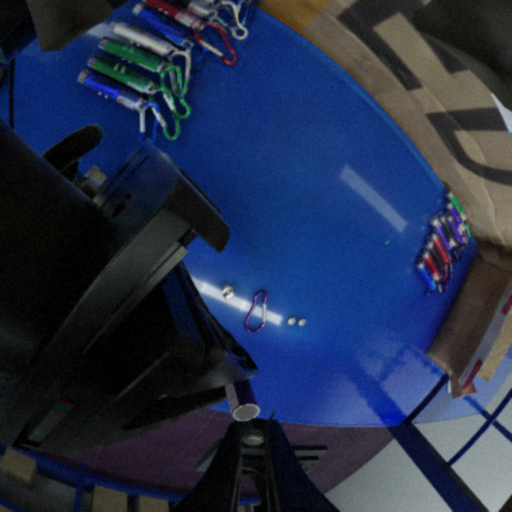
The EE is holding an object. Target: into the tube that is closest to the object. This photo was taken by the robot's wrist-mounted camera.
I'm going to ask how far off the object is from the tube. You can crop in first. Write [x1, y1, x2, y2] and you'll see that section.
[200, 370, 300, 470]
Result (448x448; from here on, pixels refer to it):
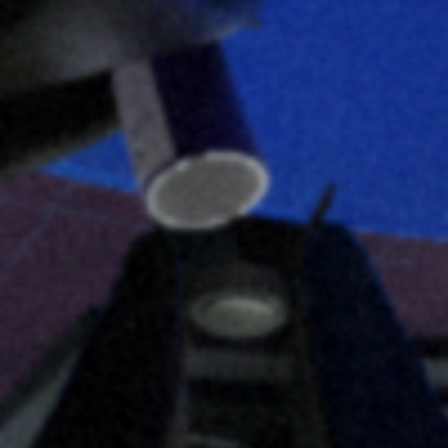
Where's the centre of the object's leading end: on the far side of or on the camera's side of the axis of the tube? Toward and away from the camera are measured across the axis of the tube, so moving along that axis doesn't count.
Camera's side
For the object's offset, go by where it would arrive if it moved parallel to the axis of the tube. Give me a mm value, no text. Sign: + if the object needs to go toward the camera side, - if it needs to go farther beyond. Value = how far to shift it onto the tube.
-1.5
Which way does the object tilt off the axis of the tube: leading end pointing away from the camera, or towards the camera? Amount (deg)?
4.4° away
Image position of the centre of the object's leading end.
(239,288)
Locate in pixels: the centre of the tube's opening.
(207,191)
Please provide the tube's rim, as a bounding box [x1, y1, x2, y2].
[153, 157, 260, 222]
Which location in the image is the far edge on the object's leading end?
(246,313)
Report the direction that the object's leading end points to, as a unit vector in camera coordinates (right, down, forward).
[0.01, -0.27, 0.96]
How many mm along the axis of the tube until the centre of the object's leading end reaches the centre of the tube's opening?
13.2 mm
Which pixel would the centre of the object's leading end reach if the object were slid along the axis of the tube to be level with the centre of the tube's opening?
(207,182)
